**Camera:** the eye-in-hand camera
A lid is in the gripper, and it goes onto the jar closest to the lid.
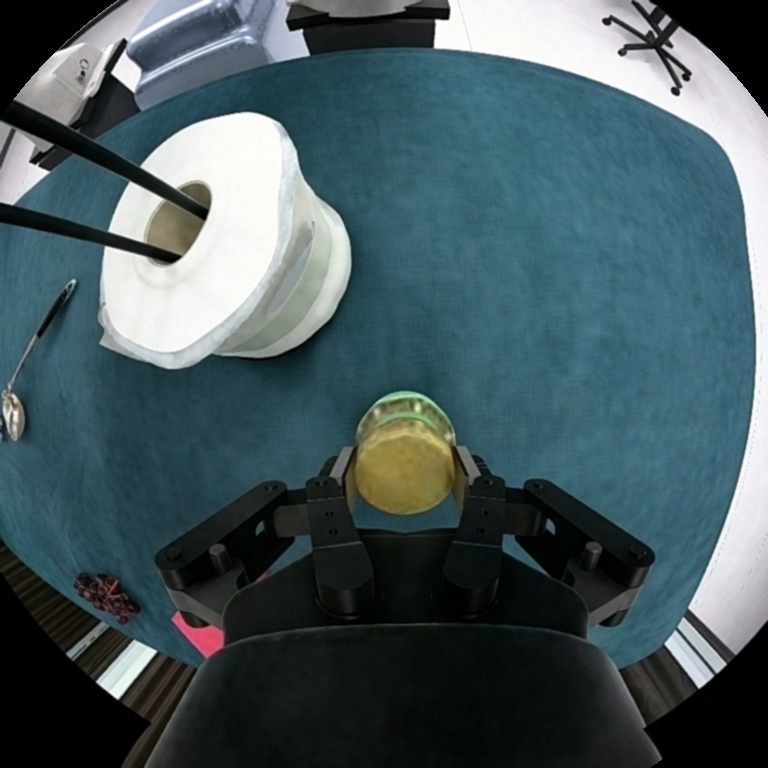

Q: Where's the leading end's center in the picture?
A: x=404, y=460
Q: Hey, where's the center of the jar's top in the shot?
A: x=405, y=456
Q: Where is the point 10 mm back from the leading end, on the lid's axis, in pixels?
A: x=404, y=472
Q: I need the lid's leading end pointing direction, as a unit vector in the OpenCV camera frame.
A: [0.05, -0.36, 0.93]
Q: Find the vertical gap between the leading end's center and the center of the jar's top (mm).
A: 7.7
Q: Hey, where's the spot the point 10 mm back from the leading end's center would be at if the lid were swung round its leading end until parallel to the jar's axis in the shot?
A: x=404, y=467
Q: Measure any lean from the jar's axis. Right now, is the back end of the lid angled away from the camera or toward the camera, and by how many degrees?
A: Away from the camera, 15.1 degrees
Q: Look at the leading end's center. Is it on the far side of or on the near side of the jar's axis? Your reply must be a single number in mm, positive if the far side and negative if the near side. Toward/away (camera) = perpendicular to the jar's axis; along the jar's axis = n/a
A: -0.1
